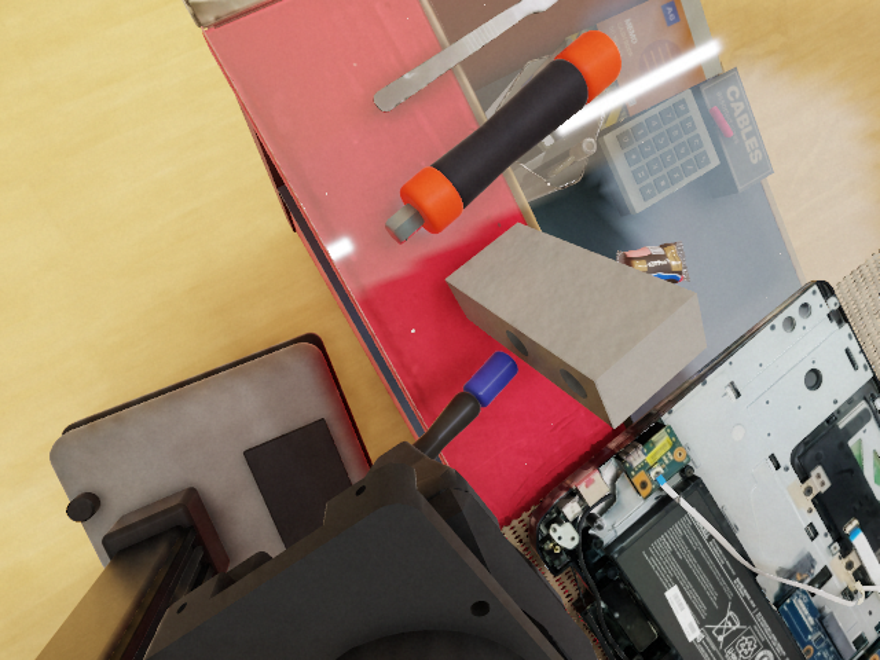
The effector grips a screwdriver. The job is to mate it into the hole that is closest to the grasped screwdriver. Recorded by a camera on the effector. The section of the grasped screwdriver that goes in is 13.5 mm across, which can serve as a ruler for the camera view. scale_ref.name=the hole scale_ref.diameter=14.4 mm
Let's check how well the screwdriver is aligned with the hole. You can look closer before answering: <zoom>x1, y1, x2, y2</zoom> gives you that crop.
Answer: <zoom>410, 300, 550, 440</zoom>
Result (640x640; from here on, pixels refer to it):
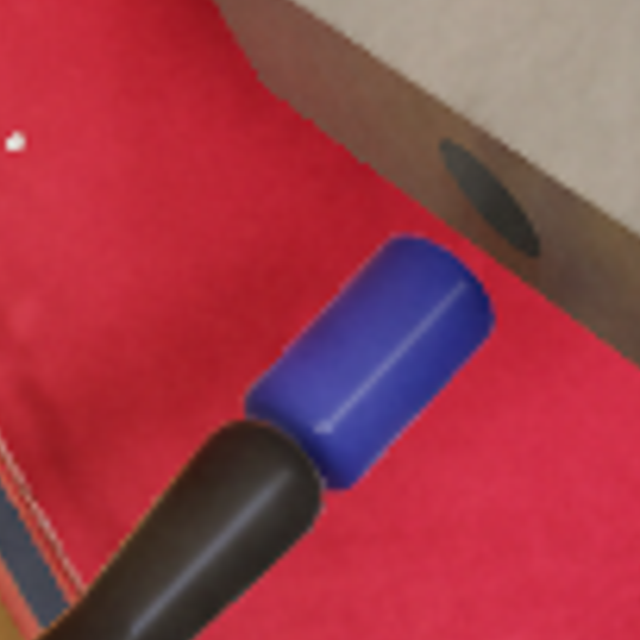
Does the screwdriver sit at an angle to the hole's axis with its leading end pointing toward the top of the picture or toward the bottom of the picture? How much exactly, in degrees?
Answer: Up, 7°
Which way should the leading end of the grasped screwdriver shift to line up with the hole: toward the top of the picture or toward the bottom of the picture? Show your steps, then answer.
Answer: Leading end at [446, 278], hole at [490, 198]
Gap along the axis ≈ 7.4 mm
Pushed straight in, it lands at [504, 229]
Its miss has a component of 33.3 px toward the bottom of the picture
Scale that way ≈ 10.54 px/mm
Offset = 33.3 / 10.54 = 3.2 mm
Answer: Up
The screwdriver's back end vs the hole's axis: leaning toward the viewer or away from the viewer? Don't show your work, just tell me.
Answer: Toward
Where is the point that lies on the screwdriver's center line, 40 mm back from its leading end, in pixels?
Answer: [174, 579]
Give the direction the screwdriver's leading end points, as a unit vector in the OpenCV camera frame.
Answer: [0.66, -0.65, 0.38]
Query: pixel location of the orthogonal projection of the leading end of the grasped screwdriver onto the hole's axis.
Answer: [431, 247]
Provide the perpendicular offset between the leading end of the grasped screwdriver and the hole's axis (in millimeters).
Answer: 4.7 mm
